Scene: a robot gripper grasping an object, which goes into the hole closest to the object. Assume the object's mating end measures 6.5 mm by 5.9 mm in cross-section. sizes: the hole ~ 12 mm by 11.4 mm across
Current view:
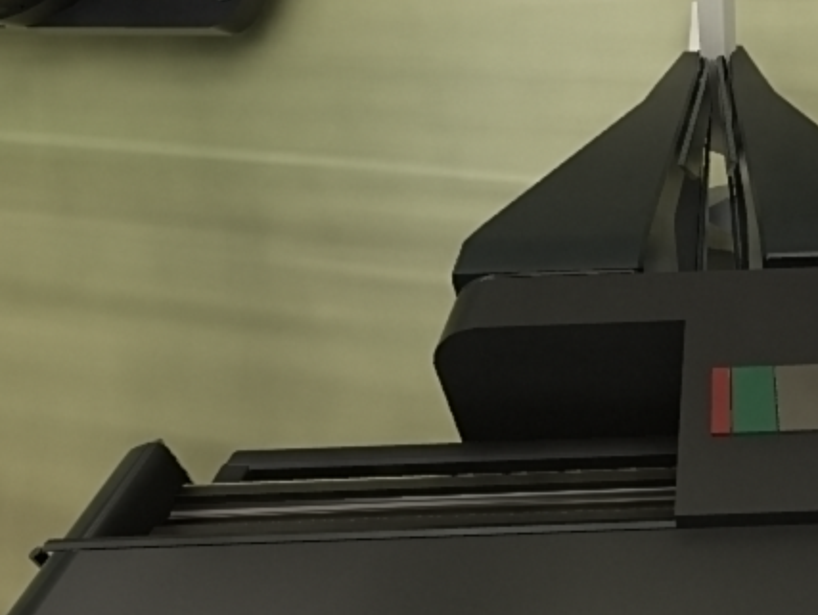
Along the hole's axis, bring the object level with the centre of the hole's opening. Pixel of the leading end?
(724,188)

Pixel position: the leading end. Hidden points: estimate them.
(722,146)

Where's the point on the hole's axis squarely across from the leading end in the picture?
(731,168)

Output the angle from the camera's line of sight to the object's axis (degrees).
51

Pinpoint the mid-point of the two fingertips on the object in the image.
(718,78)

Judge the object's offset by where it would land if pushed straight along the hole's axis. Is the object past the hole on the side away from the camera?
Yes

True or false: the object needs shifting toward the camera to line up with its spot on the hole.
True

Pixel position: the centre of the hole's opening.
(733,213)

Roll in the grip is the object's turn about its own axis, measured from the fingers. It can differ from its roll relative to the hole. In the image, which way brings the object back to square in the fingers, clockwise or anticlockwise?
anticlockwise

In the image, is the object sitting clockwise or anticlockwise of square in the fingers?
clockwise

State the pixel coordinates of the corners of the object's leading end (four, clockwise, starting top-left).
(716,136), (739,143), (728,157), (705,150)

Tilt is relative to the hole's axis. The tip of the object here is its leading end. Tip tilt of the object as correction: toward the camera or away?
As correction, the tip should be tilted 13° toward the camera.

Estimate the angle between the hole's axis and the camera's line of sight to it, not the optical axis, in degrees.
59

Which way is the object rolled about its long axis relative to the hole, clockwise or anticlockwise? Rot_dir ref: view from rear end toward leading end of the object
anticlockwise

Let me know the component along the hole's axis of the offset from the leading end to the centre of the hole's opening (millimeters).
10.5
